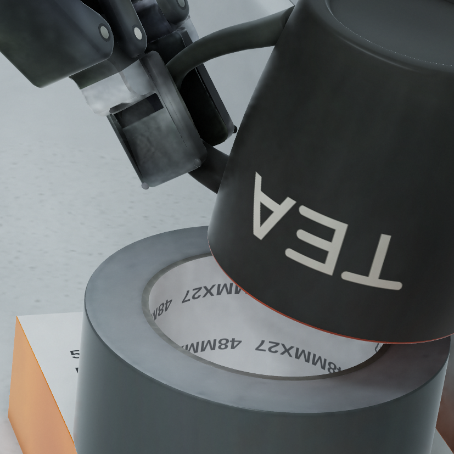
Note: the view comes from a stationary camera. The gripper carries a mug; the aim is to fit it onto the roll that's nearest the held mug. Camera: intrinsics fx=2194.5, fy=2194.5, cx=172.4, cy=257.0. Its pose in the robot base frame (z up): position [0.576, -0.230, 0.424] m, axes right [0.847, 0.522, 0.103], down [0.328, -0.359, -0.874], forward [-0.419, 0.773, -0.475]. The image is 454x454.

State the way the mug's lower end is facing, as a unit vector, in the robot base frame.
[-0.12, -0.04, -0.99]
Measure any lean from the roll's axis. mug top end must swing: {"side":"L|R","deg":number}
{"side":"L","deg":7}
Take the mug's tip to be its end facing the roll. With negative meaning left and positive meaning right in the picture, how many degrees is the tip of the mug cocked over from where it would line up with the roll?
-7°
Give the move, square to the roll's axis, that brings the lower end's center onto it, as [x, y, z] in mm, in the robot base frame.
[-18.2, -11.1, 0.0]
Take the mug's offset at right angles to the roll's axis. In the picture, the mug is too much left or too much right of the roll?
Too much right
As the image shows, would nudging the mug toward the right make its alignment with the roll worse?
Yes
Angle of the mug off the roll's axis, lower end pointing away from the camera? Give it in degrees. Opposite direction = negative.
1
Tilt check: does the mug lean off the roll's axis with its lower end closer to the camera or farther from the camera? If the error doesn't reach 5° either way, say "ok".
ok
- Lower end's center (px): [343, 265]
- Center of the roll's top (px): [268, 311]
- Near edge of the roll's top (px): [250, 409]
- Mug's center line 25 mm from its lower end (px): [364, 197]
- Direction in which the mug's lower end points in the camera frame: [-0.22, 0.84, 0.49]
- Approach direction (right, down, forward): [-0.10, 0.87, 0.48]
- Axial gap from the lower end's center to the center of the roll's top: 18.9 mm
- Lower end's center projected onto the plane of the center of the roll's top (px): [335, 317]
